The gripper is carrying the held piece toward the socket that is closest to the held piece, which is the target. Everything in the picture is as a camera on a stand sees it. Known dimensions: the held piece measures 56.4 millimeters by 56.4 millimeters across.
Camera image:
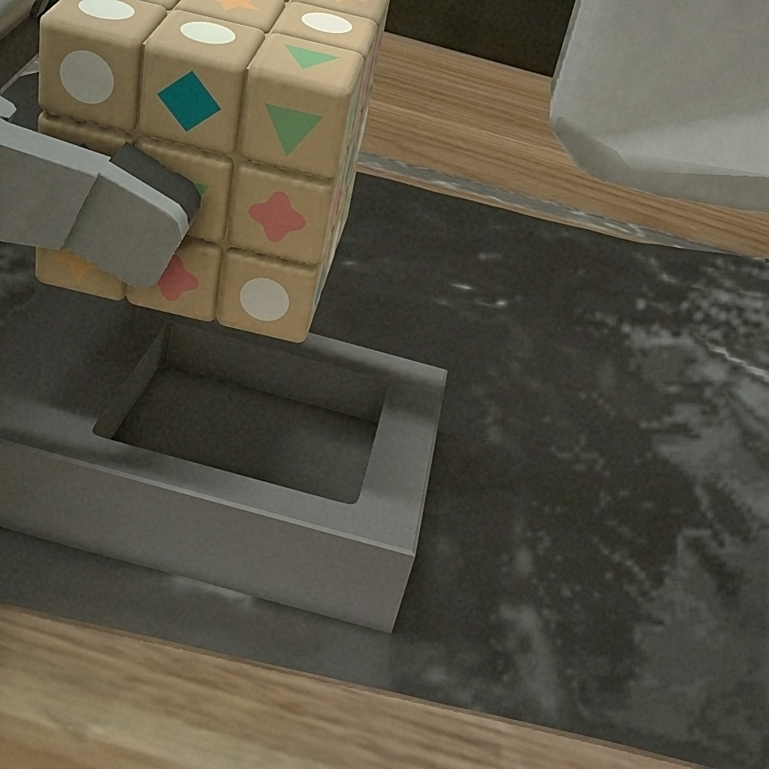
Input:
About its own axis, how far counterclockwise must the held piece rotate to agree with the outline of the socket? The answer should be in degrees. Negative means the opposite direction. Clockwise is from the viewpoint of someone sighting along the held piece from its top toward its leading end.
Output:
-1.4
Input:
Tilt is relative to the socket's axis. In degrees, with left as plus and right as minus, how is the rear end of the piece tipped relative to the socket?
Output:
+2.6°
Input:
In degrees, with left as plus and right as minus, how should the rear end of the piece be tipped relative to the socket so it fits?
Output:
-2.6°
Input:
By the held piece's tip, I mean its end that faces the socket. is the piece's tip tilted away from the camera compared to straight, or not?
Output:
yes
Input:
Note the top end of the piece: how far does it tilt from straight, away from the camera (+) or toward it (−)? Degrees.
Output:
-7.8°
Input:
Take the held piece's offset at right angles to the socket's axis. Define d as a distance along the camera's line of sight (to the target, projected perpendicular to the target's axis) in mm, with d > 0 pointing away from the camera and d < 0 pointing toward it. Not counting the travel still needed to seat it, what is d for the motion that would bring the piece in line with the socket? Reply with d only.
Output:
-3.1
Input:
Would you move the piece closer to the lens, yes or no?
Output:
Yes
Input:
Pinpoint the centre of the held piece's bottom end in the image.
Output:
[203, 249]
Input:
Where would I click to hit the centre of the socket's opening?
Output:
[253, 405]
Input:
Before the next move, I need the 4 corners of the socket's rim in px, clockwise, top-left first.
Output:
[168, 320], [390, 381], [356, 506], [88, 433]
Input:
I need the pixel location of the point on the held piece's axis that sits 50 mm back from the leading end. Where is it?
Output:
[228, 32]
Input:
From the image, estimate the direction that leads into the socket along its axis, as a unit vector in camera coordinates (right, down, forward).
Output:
[-0.23, 0.85, 0.47]
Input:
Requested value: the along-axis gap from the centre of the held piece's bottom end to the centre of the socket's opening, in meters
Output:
0.0349 m
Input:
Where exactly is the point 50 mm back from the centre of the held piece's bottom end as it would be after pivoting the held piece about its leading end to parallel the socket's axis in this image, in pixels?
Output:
[243, 24]
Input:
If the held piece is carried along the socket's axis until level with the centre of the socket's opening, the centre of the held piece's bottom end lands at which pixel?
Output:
[179, 384]
